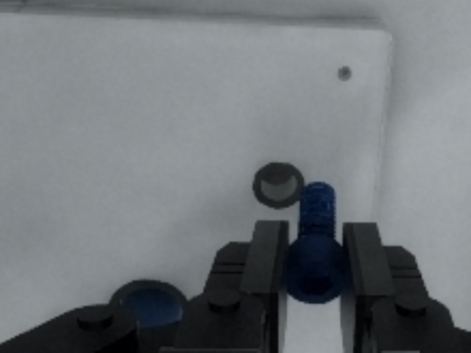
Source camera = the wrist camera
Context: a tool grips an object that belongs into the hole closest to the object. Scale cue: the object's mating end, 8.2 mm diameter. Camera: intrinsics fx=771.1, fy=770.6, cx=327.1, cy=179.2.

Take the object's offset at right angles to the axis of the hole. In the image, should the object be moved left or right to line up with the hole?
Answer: Left
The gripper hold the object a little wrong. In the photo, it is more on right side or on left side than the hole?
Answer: Right side
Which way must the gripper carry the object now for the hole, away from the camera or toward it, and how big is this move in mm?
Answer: Away from the camera, 1.3 mm.
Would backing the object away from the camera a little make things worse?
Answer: No
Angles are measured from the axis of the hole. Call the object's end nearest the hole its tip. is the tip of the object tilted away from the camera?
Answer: no
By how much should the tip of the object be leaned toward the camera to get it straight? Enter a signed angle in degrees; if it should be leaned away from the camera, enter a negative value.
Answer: -12.9°
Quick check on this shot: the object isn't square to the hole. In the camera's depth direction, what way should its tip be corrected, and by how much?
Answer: Away from the camera, 12.9°
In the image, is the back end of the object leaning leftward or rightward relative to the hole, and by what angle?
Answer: Leftward, 9.7°
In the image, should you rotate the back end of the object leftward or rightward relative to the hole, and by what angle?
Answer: Rightward, 9.7°
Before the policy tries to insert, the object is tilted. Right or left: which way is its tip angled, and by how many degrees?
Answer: Right, 9.7 degrees
